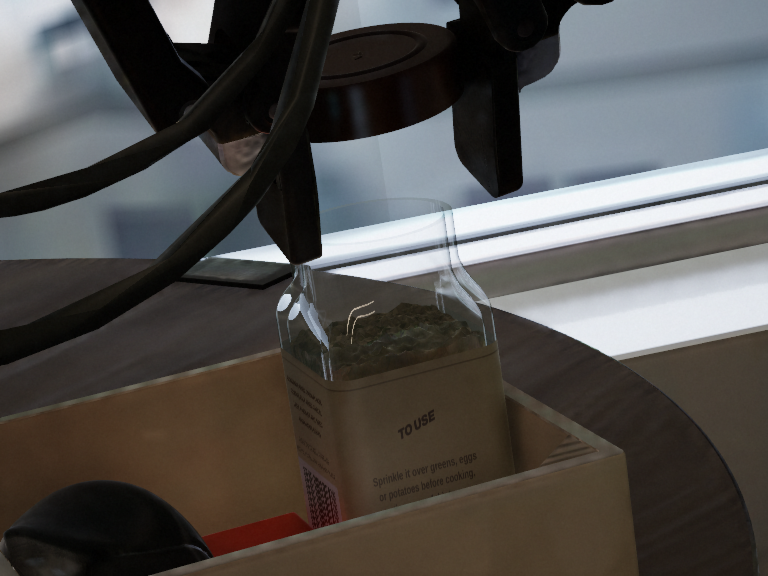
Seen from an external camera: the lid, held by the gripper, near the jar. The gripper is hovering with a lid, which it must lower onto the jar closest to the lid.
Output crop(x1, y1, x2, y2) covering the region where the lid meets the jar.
crop(220, 0, 590, 370)
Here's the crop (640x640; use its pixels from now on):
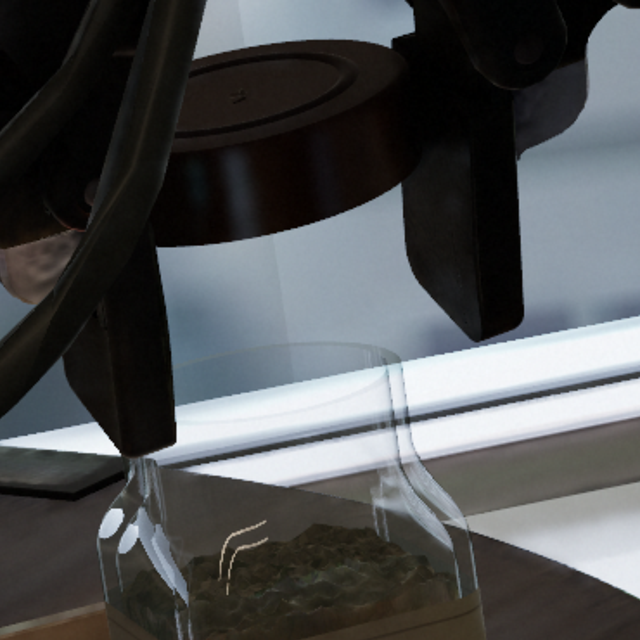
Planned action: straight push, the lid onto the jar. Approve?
Not yet. Swing the lid's upper end 3.5 degrees right and 5.4 degrees to the far side, pivoting on its lower end. Move the lid 3 mm left and 5 mm to the far side. Then guide it straight on.
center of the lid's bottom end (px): [255, 185]
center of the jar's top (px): [257, 382]
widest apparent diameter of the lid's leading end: 343 px
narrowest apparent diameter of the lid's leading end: 101 px
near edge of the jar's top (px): [262, 419]
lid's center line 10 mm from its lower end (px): [239, 111]
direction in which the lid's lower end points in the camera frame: [0.20, 0.91, 0.36]
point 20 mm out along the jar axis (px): [235, 235]
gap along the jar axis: 27 mm
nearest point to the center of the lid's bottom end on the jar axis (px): [227, 181]
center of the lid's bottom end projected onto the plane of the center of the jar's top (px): [284, 387]
